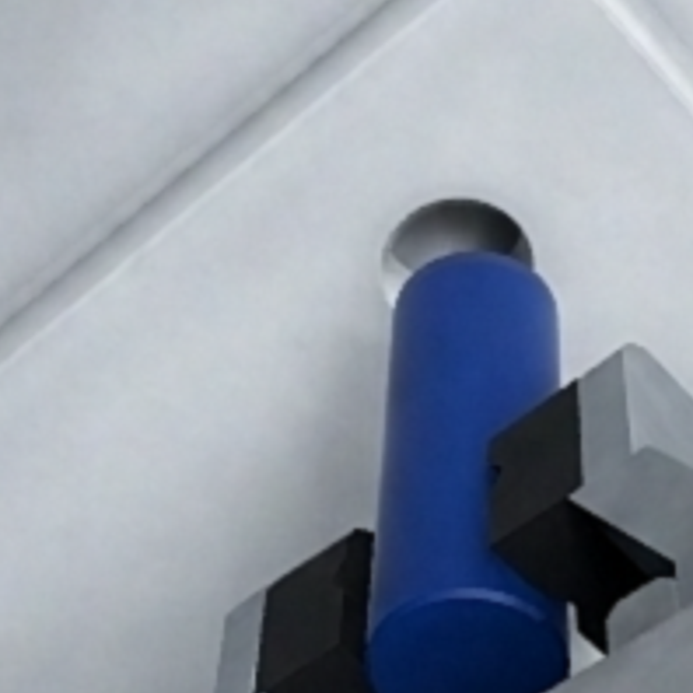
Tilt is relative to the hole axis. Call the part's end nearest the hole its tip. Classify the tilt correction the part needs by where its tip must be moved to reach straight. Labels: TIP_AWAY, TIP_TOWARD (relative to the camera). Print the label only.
TIP_AWAY

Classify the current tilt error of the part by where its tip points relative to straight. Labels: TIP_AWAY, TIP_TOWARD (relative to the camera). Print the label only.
TIP_TOWARD

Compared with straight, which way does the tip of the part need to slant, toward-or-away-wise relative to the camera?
Away from the camera

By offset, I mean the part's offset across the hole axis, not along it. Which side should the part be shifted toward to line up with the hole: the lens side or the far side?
the far side

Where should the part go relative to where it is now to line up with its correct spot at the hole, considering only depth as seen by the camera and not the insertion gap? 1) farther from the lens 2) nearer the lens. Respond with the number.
1

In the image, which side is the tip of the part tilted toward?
Right

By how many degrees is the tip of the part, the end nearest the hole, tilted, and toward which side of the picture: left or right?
4° to the right

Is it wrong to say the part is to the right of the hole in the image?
No
